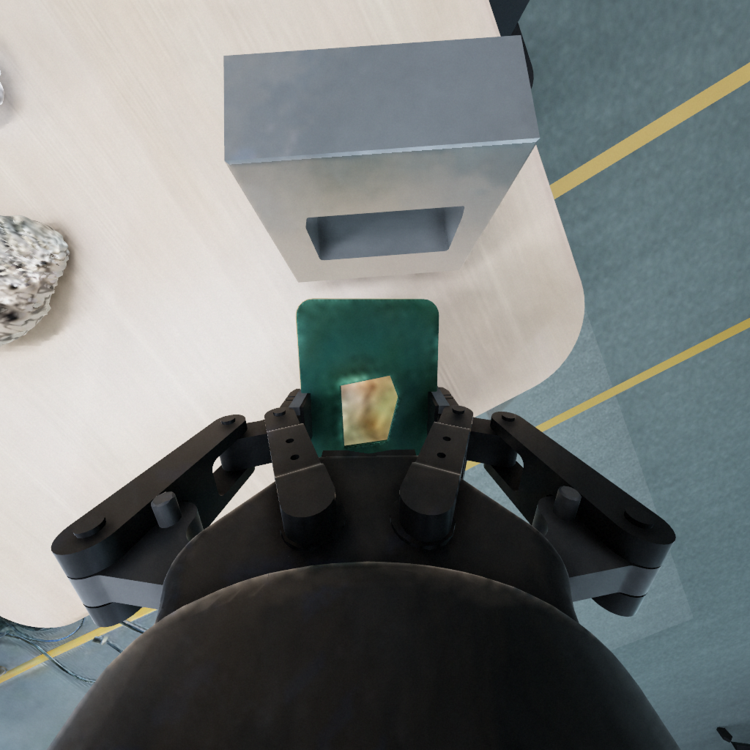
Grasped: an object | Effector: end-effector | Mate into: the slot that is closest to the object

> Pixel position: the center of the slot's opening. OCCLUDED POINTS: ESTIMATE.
[384, 236]

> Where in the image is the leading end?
[367, 299]

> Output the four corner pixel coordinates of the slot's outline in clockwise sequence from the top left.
[302, 218], [468, 205], [447, 250], [318, 260]

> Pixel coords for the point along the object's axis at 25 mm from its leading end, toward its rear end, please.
[367, 347]

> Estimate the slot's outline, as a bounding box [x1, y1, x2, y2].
[302, 205, 468, 260]

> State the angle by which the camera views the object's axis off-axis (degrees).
83

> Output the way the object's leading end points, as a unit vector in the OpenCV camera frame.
[-0.01, -0.99, -0.15]

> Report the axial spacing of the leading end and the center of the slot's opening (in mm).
31.6

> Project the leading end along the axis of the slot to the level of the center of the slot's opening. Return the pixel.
[362, 244]

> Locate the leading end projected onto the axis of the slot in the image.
[389, 293]

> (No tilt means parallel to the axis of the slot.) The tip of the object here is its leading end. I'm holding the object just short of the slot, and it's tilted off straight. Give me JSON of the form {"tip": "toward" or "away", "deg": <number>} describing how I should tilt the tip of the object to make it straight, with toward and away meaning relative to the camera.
{"tip": "away", "deg": 16}

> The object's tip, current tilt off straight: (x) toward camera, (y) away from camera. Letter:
x

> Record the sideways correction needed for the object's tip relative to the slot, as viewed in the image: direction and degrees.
Left, 4°

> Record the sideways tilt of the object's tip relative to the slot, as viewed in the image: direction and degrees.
Right, 4°

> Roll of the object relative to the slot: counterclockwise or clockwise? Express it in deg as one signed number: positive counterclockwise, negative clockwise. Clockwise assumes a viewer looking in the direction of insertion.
0

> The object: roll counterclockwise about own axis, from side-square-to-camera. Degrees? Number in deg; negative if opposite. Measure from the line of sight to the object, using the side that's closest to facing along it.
+1

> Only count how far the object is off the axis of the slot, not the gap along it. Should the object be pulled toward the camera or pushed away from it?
pulled
